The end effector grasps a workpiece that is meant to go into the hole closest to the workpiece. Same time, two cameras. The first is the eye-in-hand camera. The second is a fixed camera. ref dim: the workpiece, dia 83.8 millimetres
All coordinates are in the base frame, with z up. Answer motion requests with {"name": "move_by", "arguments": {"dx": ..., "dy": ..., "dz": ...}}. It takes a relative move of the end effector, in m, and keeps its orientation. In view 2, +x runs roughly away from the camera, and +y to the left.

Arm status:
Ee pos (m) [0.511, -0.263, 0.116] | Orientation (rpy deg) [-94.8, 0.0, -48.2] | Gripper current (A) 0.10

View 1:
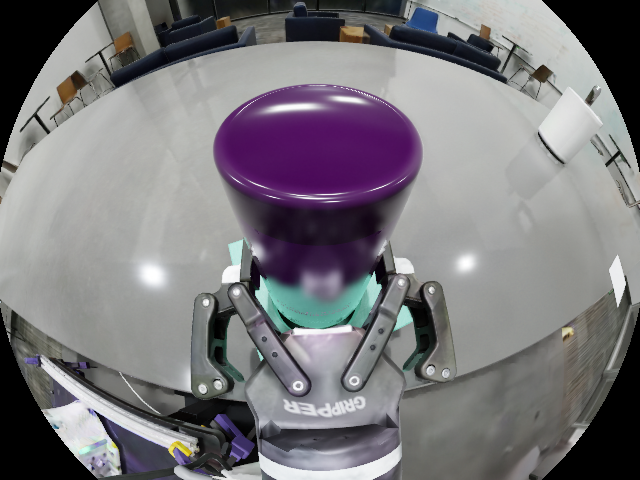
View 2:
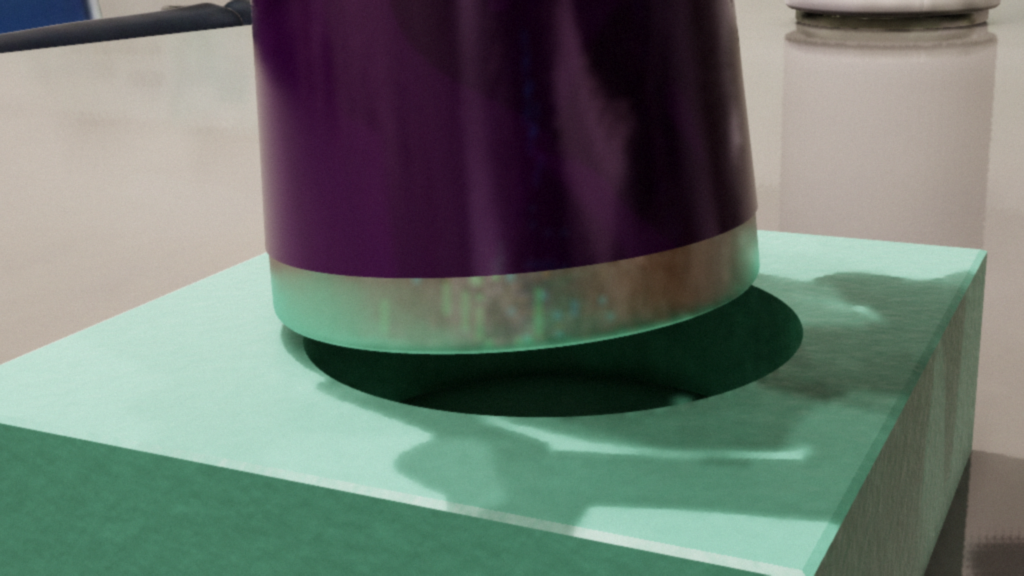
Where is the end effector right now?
[0.511, -0.263, 0.116]
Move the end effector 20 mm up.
{"name": "move_by", "arguments": {"dx": 0.000, "dy": 0.000, "dz": 0.020}}
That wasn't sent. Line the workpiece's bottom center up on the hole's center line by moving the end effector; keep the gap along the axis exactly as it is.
{"name": "move_by", "arguments": {"dx": -0.006, "dy": -0.005, "dz": 0.000}}
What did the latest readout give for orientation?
[-94.8, 0.0, -48.2]
